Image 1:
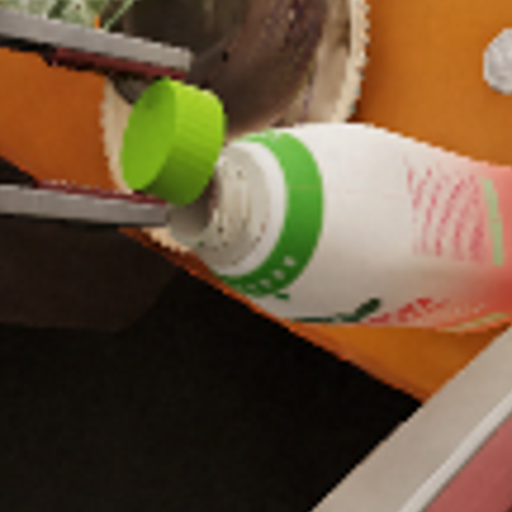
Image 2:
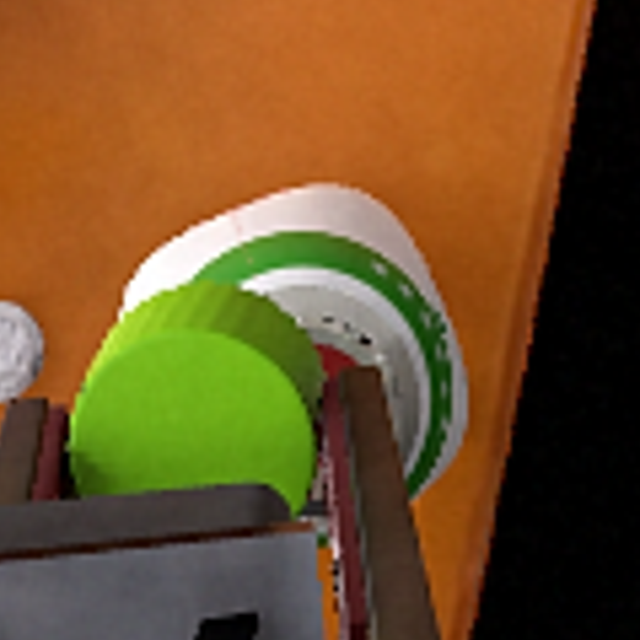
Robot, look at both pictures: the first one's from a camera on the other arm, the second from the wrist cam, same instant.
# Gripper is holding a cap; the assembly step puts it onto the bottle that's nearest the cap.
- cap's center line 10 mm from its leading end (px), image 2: (199,430)
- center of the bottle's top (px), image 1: (192,200)
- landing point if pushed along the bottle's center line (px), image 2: (211,389)
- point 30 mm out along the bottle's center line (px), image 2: (320,461)
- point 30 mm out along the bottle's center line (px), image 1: (122,189)
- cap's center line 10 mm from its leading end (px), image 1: (164,140)
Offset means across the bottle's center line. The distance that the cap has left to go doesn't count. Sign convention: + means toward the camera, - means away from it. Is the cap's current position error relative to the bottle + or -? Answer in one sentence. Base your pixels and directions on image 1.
The error is +.
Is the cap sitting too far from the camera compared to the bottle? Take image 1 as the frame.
No
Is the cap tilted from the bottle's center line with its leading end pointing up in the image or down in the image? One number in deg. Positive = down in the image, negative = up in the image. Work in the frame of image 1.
6
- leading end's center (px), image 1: (192,149)
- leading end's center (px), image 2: (209,397)
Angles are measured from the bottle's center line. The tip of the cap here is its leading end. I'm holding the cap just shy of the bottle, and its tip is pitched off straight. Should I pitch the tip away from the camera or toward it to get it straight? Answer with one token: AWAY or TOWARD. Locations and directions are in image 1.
AWAY
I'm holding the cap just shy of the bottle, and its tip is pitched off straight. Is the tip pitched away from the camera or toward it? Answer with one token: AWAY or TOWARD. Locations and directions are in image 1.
TOWARD
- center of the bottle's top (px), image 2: (309,420)
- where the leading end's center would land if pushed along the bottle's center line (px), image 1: (210,153)
